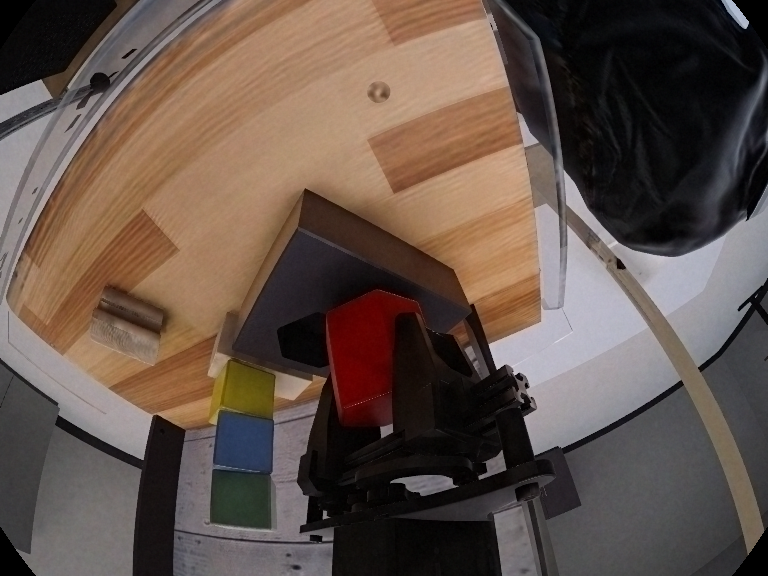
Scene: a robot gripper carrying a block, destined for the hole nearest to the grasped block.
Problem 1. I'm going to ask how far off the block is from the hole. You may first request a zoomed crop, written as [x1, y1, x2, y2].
[210, 190, 520, 500]
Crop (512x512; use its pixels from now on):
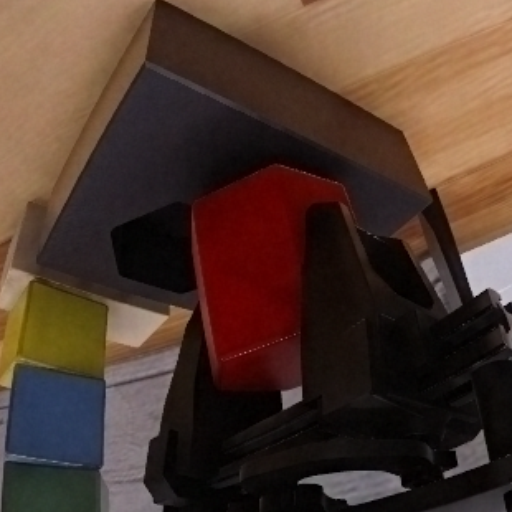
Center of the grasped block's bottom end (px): (265, 218)
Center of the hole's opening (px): (180, 253)
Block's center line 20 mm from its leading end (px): (283, 286)
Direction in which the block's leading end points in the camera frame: [-0.24, -0.74, 0.63]
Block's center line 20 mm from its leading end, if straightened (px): (274, 283)
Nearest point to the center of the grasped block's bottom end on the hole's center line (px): (180, 272)
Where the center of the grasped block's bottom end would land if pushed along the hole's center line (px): (262, 198)

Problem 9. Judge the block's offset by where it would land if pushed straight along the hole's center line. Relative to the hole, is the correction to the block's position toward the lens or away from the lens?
Away from the lens

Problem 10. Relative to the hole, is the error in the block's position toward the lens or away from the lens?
Toward the lens

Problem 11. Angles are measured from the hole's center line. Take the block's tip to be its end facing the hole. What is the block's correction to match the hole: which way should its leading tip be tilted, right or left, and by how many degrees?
Right, 7 degrees

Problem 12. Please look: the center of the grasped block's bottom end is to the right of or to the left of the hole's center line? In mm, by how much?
23.8 mm right

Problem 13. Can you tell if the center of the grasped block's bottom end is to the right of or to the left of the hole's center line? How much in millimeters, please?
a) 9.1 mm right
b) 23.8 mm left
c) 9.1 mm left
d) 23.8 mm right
d

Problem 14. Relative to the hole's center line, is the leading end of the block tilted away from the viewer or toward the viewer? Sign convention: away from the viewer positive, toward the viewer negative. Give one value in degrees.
-6
